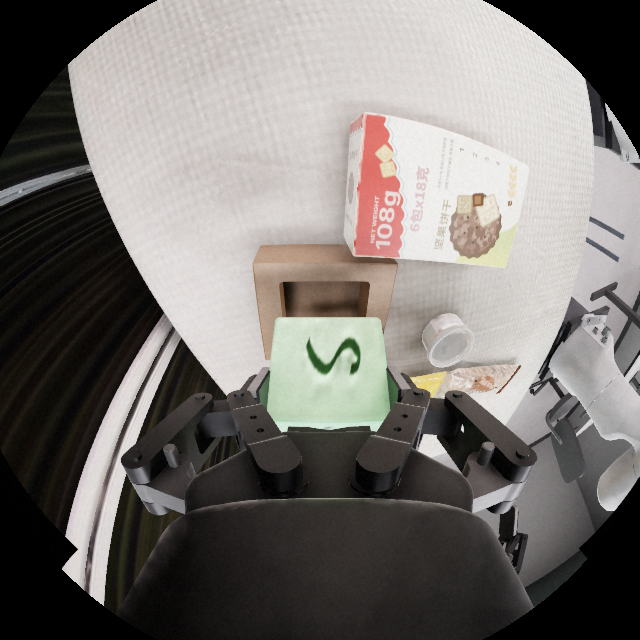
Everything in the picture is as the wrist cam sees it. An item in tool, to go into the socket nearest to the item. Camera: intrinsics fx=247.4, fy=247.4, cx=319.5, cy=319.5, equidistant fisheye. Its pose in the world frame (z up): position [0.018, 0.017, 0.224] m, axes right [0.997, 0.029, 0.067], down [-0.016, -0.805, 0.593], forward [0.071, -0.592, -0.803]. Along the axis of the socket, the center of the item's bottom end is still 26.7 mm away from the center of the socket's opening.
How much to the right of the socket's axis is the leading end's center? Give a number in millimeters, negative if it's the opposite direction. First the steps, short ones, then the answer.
Leading end at (328, 341), socket at (324, 317)
Gap along the axis ≈ 26.7 mm
Pushed straight in, it lands at (325, 320)
Its miss has a component of 0.4 px to the right
Scale that way ≈ 1.17 px/mm
Offset = 0.4 / 1.17 = 0.3 mm
So: 0.3
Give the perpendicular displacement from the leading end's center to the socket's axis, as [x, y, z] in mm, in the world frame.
[-0.8, 3.1, 0.0]
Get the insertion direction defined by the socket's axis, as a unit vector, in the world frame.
[0.00, 0.00, -1.00]
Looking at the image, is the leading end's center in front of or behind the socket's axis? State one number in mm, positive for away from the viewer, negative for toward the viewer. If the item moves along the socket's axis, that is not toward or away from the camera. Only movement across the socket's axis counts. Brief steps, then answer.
Leading end at (328, 341), socket at (324, 317)
Gap along the axis ≈ 26.7 mm
Pushed straight in, it lands at (325, 320)
Its miss has a component of 3.0 px away from the viewer
Scale that way ≈ 0.94 px/mm
Offset = 3.0 / 0.94 = 3.2 mm
So: 3.2
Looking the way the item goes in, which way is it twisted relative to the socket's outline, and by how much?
Counterclockwise, 3°
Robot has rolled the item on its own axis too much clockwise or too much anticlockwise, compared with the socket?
anticlockwise
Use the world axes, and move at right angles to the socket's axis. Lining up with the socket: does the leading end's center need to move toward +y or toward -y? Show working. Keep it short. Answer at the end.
Move to the right ≈ -0.3 mm, along [0.99, 0.15, 0.00]
Move away from the viewer ≈ -3.2 mm, along [0.15, -0.99, 0.00]
y: -0.3 × 0.15 + -3.2 × -0.99 = 3.1 mm
So: +y
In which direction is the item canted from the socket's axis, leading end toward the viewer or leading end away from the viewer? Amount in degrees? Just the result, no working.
toward, 19 deg
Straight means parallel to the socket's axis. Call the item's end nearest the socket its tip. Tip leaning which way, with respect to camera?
Toward the camera.
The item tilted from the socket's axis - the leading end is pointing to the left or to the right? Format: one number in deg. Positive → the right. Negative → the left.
6
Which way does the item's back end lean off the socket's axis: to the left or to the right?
left
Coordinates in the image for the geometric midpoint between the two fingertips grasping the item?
(328, 381)
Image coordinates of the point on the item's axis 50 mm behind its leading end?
(329, 404)
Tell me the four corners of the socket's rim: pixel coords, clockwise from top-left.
(279, 281), (372, 281), (361, 347), (284, 348)
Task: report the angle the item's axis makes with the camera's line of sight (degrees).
61 deg
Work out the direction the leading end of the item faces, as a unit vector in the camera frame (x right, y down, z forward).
[0.01, -0.83, 0.56]
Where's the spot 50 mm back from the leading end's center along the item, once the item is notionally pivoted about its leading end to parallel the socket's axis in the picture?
(335, 393)
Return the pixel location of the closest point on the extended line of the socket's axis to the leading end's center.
(327, 338)
